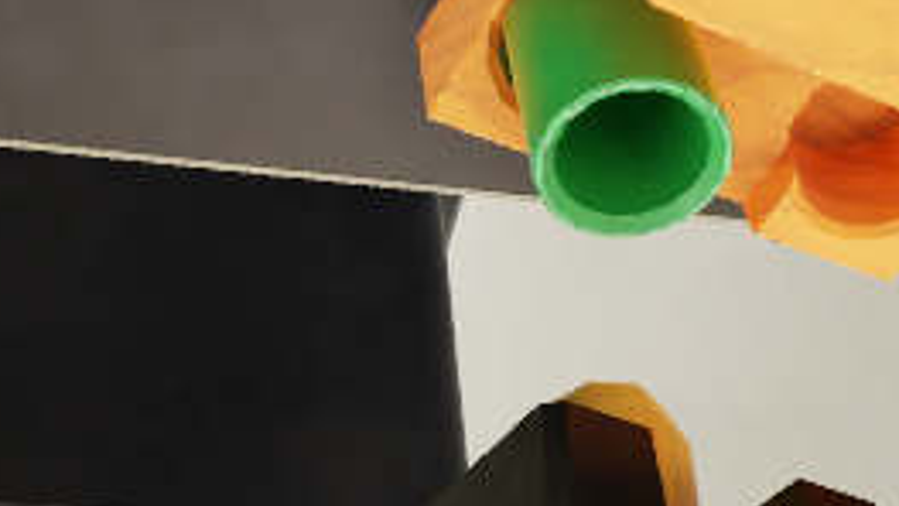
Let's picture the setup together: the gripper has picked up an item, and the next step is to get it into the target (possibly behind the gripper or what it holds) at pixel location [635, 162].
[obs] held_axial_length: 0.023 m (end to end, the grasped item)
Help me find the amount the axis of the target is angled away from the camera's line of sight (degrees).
40

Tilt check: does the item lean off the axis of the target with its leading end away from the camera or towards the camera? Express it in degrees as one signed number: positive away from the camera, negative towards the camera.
-1

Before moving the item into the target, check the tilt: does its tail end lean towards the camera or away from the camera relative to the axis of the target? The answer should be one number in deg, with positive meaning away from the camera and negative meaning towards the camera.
+1

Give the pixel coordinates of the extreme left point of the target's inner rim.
(549, 184)

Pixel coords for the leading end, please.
(603, 417)

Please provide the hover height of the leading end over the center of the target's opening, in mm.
30.2

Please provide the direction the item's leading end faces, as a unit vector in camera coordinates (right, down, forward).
[-0.09, -0.66, 0.74]

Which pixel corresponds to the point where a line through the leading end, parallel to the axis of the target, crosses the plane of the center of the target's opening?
(547, 158)

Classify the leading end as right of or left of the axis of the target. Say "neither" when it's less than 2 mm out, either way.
left

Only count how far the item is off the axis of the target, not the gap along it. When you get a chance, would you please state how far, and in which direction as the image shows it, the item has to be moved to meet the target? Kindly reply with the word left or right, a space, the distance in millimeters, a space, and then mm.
right 7.3 mm

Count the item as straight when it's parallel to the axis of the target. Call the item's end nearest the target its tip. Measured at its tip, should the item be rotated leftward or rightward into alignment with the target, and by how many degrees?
Leftward, 6°

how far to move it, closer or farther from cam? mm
farther, 2.9 mm

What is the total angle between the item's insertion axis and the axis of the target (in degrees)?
6
